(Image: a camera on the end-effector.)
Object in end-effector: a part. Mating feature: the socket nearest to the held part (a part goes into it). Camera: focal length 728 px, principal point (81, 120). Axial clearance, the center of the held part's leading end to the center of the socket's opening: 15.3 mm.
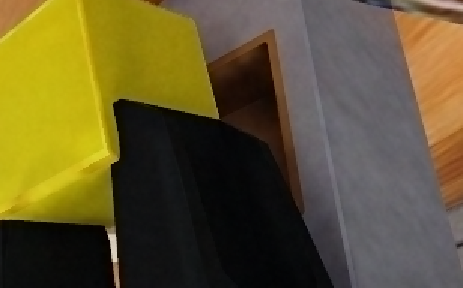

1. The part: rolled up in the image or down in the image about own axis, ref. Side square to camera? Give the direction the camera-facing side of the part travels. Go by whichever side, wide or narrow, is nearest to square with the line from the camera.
Up
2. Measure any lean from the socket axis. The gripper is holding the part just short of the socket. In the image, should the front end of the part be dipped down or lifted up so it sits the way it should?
down
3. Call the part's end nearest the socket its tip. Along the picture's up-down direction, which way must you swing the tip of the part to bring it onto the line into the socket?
Downward
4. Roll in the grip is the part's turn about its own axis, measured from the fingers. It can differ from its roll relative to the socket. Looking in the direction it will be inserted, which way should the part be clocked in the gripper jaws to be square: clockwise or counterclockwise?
Clockwise
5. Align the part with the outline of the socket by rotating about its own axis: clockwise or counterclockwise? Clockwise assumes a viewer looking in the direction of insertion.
Clockwise
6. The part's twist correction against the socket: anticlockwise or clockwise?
The twist correction is clockwise.
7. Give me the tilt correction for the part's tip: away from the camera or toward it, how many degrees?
Toward the camera, 7°
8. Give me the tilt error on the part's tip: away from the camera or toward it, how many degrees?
Away from the camera, 7°
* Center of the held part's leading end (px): (153, 127)
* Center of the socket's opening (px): (210, 150)
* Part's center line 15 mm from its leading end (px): (91, 115)
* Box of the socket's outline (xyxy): [146, 40, 293, 255]
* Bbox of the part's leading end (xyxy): [87, 16, 237, 230]
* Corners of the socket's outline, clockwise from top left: (146, 107), (266, 40), (293, 206), (156, 255)
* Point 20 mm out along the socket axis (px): (133, 121)
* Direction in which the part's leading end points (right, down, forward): [0.75, 0.14, 0.64]
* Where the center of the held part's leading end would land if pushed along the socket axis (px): (211, 149)
